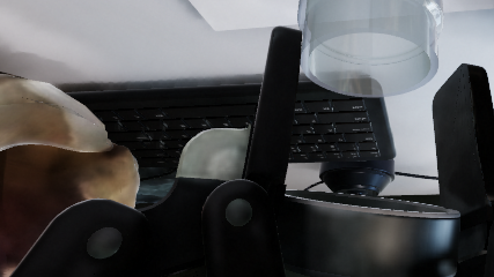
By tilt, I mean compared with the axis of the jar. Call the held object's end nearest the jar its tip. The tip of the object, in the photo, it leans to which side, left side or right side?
right

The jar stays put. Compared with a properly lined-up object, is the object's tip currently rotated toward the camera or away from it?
The tip is rotated 16° toward the camera.
